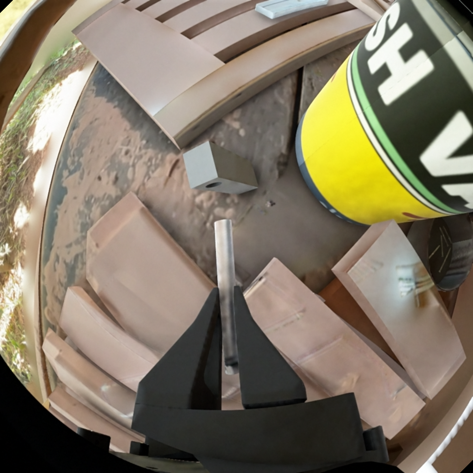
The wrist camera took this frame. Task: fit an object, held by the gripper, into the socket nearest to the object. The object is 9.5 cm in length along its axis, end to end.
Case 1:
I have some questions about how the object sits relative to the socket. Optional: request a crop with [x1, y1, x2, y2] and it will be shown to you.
[150, 130, 310, 290]
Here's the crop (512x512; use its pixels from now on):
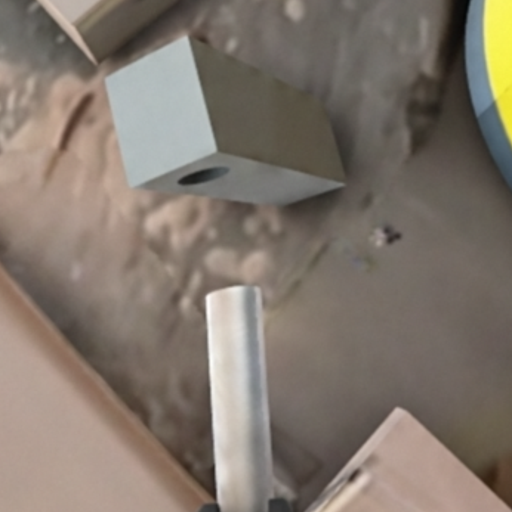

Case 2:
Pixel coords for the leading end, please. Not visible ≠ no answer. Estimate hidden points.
[233, 290]

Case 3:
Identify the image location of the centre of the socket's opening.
[203, 176]

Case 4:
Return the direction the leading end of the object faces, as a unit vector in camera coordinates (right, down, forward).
[-0.07, -0.98, 0.20]

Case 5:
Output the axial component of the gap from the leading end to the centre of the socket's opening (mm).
27

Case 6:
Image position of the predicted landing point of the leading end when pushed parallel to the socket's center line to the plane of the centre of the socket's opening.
[199, 158]

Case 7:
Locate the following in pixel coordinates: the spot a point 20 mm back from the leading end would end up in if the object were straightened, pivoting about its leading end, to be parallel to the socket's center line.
[259, 389]

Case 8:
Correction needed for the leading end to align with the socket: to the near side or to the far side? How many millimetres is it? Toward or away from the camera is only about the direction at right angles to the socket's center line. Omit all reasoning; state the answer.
15 mm to the far side

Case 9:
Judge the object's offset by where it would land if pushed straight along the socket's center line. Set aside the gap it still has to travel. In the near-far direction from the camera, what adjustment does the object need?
Move it farther from the camera.

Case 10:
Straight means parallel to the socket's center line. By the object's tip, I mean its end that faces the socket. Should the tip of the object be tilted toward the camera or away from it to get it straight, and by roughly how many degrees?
Toward the camera, 11°

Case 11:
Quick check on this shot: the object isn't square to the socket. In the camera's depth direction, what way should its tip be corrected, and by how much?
Toward the camera, 11°

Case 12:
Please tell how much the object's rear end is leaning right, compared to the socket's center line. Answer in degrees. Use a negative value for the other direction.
-10

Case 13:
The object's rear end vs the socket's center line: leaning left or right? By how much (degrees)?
10 degrees left
